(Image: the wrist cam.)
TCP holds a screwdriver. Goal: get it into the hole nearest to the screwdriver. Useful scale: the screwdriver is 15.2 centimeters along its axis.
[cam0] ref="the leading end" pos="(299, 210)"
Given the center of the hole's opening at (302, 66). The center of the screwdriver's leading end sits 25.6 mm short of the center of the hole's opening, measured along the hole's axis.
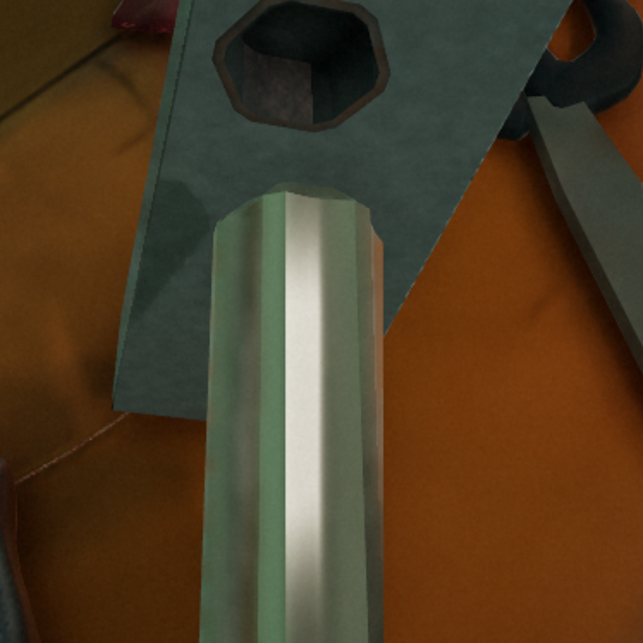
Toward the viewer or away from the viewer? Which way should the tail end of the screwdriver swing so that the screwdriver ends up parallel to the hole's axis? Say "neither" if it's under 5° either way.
toward
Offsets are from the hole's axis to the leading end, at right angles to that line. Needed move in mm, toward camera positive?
-4.6 mm
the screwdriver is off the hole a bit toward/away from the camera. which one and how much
toward, 4.6 mm
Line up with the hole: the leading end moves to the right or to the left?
right
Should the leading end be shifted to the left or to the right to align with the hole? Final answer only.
right
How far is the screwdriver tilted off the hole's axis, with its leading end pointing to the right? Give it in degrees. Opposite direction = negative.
1
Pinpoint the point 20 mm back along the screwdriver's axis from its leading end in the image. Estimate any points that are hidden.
(299, 408)
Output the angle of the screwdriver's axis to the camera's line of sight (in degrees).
58
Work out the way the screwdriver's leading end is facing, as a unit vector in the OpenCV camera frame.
[0.01, -0.90, 0.43]
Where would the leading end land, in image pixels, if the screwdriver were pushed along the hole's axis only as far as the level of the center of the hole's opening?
(296, 33)
